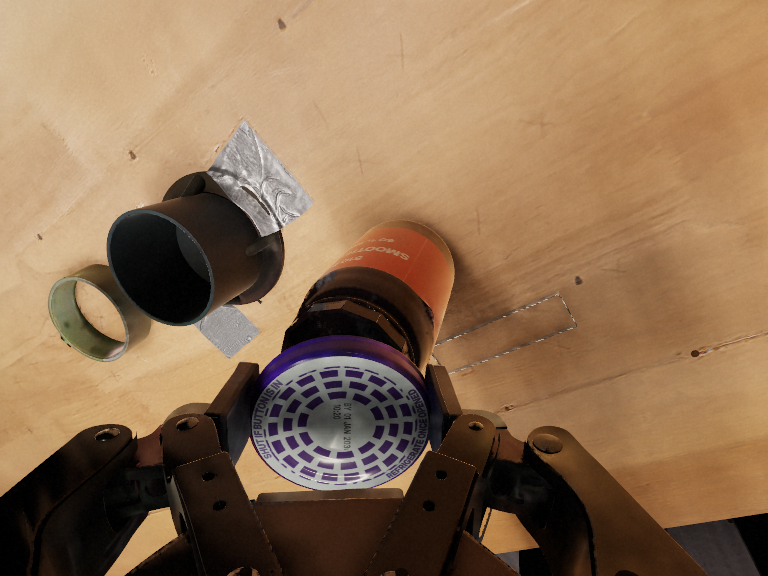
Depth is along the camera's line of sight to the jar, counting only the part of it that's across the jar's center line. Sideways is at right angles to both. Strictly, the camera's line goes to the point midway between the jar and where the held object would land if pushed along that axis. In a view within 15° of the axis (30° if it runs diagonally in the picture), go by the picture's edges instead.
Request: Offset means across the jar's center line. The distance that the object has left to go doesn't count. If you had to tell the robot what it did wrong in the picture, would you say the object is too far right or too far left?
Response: I'd say it's too far right.
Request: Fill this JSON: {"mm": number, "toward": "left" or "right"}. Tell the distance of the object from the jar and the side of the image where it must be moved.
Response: {"mm": 8, "toward": "left"}
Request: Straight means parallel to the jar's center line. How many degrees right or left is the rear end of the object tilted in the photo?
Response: 17° right.
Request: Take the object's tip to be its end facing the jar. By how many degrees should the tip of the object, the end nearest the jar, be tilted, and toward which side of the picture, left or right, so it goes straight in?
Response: 17° to the right
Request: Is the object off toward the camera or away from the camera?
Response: toward the camera
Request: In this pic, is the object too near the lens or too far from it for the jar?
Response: Too near
